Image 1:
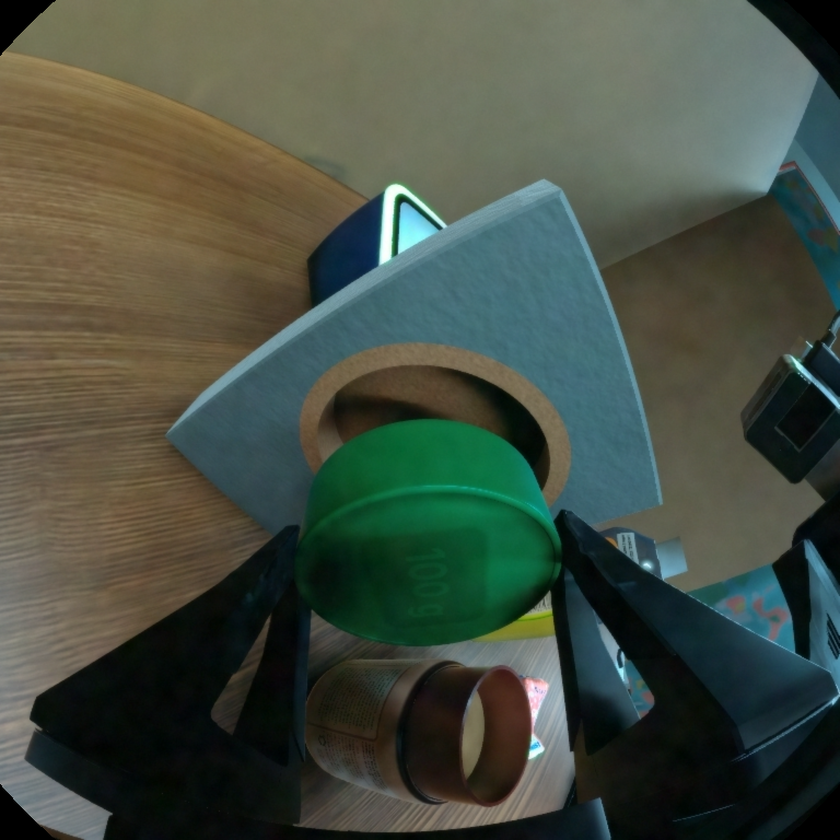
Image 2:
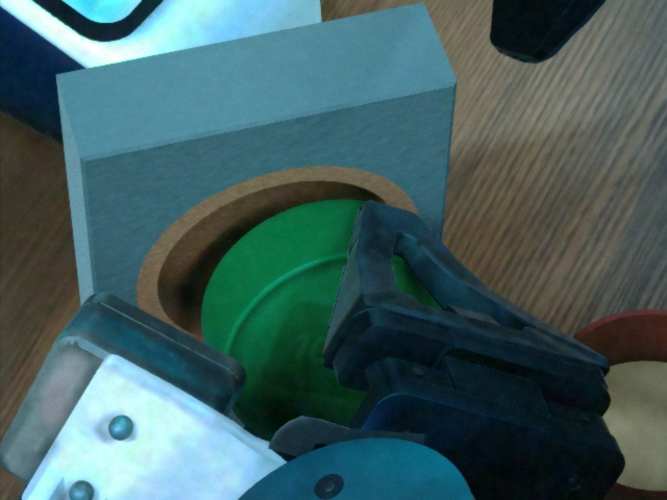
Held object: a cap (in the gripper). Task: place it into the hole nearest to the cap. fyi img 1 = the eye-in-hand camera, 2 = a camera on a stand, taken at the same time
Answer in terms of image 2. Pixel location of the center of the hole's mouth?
(280, 264)
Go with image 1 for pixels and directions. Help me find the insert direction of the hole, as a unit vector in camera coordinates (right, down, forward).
[0.18, -0.64, 0.75]
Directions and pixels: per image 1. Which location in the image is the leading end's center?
(424, 520)
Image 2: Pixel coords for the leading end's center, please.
(322, 301)
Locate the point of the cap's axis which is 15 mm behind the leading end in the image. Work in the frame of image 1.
(427, 560)
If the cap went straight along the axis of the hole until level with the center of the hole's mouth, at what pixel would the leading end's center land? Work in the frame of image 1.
(430, 489)
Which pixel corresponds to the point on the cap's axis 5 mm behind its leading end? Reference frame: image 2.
(326, 312)
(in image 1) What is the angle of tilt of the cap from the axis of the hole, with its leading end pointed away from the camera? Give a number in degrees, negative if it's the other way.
12
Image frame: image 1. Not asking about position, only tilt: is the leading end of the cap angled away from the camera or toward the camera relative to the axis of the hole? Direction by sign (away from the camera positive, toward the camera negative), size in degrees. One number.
12
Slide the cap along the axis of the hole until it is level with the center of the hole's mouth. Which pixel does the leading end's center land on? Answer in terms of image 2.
(310, 268)
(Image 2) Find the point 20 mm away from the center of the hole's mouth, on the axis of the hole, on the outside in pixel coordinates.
(299, 322)
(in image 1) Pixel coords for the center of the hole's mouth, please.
(429, 467)
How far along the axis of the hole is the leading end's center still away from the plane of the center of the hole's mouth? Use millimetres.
11.8 mm
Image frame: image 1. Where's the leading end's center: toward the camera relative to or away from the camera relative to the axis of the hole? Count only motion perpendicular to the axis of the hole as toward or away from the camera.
away
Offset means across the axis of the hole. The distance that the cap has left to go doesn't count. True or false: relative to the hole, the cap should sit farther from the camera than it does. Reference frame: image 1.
False
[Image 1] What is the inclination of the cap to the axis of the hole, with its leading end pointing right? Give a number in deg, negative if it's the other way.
-12
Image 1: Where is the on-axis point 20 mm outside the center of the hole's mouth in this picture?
(416, 523)
